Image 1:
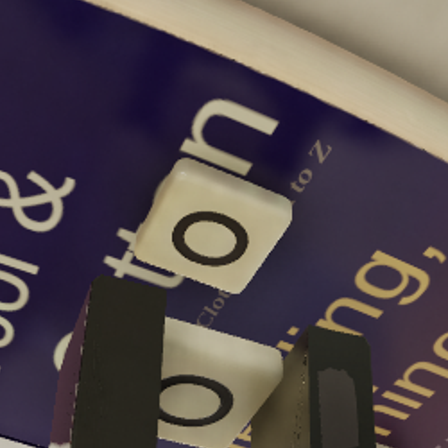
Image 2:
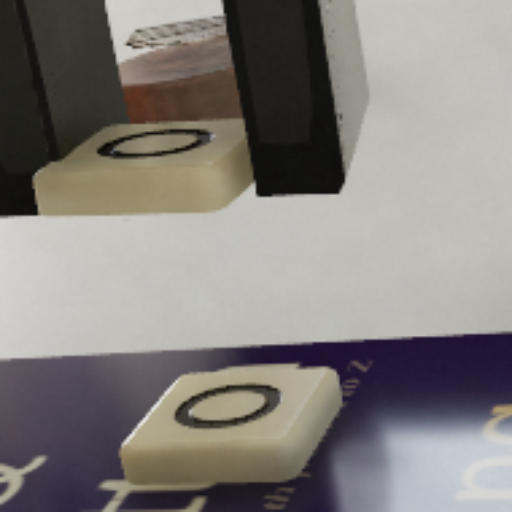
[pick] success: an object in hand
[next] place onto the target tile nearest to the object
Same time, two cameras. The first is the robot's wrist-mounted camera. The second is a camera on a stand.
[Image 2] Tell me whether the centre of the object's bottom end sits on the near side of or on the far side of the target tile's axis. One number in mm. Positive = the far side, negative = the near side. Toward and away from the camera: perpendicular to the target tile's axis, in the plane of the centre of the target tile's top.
-3
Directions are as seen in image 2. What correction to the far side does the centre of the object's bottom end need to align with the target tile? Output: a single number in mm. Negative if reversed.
+3
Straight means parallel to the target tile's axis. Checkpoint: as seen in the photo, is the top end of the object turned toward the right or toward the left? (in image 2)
right
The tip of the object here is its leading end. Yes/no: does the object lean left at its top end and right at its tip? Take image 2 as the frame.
no
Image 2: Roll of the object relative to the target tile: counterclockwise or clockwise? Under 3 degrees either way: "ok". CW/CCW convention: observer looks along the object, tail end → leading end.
ok
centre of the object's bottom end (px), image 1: [189, 376]
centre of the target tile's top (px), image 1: [210, 239]
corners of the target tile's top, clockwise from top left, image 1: [177, 170], [297, 218], [239, 299], [129, 260]
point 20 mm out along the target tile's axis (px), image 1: [204, 334]
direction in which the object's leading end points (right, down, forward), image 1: [-0.04, -0.79, 0.61]
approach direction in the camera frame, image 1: [0.04, -0.80, 0.60]
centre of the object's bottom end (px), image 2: [162, 187]
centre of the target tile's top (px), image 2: [229, 405]
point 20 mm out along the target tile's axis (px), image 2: [190, 226]
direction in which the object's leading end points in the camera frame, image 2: [0.13, 0.92, 0.37]
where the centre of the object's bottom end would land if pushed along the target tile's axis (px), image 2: [214, 418]
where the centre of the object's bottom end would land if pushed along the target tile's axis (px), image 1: [198, 251]
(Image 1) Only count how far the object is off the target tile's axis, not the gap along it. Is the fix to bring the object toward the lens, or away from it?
Toward the lens, 3 mm.
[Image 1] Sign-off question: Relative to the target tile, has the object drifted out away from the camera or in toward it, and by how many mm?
Out away from the camera, 3 mm
